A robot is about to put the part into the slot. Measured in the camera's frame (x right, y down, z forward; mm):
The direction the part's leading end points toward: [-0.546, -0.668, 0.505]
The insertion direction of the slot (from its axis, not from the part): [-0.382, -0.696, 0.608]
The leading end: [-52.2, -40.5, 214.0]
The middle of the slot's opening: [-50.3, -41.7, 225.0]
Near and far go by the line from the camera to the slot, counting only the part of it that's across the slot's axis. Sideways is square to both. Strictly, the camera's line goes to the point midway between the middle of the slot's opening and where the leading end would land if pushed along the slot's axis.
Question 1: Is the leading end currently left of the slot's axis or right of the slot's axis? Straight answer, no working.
left
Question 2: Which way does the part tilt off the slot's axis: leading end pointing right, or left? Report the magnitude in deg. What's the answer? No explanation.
10.1° left
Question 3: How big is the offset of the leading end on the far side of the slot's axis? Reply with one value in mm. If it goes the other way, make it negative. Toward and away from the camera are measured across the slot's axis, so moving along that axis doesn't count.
-8
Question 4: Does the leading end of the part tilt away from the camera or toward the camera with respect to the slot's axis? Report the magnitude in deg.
4.9° toward
